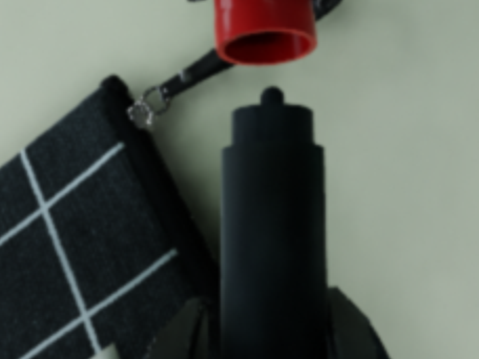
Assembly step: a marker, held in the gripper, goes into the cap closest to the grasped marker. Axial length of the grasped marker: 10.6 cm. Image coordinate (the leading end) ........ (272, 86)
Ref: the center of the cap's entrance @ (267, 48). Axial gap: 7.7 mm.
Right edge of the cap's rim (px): (310, 44)
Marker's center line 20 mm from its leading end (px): (273, 192)
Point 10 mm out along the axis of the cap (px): (271, 97)
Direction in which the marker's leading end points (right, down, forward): [-0.03, -0.96, 0.27]
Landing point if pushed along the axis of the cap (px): (268, 48)
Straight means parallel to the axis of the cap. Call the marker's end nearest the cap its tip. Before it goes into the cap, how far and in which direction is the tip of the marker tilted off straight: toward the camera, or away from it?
3° toward the camera
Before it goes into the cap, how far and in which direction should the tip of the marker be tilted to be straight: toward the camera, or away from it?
3° away from the camera
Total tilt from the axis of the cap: 5°
